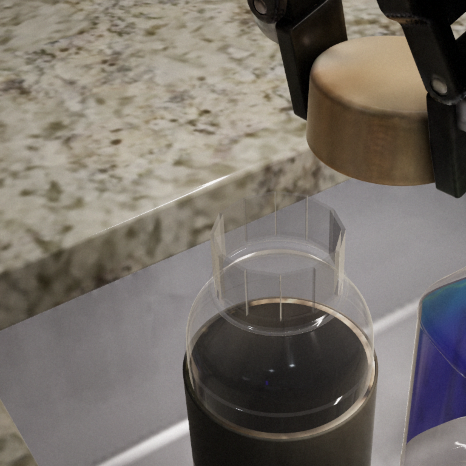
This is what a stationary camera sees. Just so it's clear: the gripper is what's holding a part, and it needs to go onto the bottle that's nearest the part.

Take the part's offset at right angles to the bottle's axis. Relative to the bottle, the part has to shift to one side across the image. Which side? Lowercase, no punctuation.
left
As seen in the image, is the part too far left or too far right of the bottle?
Too far right
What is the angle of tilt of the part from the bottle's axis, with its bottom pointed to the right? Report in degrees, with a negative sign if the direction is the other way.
-3
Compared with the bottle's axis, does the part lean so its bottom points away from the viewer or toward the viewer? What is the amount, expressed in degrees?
2 deg toward
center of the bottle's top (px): (277, 231)
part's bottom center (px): (389, 140)
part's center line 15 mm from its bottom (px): (395, 95)
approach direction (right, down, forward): [0.04, 0.77, 0.63]
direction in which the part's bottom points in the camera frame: [-0.01, 0.80, 0.60]
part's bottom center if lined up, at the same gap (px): (275, 141)
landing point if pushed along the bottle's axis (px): (382, 230)
